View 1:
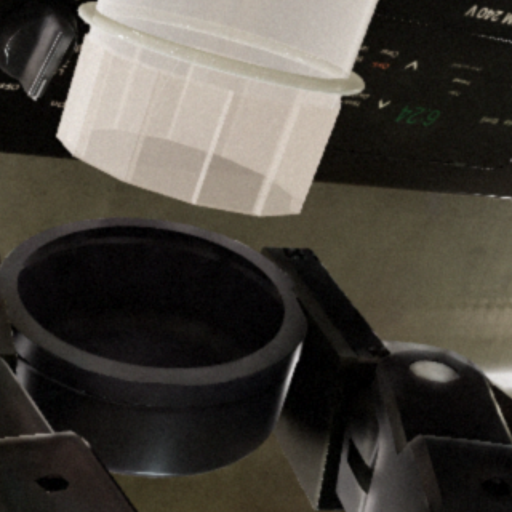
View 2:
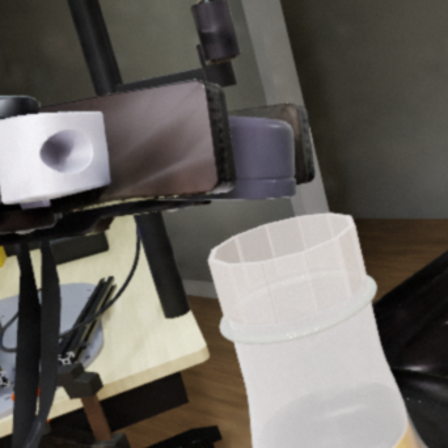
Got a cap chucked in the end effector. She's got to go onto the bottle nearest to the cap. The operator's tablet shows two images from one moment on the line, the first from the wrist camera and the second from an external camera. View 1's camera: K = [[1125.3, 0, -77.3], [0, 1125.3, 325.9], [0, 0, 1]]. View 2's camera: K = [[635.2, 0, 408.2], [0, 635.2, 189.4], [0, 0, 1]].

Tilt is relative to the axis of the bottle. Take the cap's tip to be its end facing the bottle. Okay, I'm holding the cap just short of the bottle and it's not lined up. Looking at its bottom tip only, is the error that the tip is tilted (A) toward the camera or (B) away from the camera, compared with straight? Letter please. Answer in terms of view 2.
A
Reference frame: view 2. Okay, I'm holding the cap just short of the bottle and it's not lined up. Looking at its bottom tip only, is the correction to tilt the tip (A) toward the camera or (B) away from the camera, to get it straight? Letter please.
B
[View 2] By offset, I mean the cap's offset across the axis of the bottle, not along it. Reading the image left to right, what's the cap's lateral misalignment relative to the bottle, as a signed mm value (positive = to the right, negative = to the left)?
-14 mm
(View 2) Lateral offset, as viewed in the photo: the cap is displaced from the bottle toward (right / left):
Left
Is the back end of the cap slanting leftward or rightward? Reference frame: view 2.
It slants rightward.
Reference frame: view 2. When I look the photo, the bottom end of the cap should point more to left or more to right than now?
right
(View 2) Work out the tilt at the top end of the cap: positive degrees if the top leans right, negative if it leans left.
+15°
